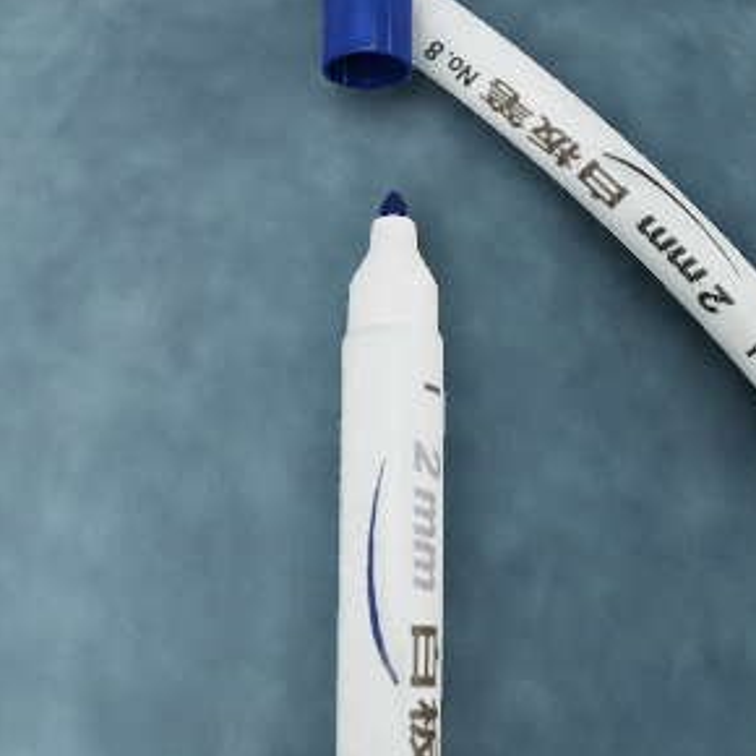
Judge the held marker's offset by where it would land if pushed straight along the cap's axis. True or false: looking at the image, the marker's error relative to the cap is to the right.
True
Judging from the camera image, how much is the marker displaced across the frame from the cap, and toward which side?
4.2 mm toward the right
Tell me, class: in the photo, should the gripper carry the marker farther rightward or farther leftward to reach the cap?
It should carry it farther leftward.
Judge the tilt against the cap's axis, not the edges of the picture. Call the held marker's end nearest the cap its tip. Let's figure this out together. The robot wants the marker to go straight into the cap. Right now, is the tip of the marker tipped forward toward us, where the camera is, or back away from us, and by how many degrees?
Back away from us, 10 degrees.
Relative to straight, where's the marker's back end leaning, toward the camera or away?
It's leaning toward the camera.
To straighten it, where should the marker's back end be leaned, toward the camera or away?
It should be leaned away from the camera.
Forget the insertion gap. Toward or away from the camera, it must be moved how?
Away from the camera
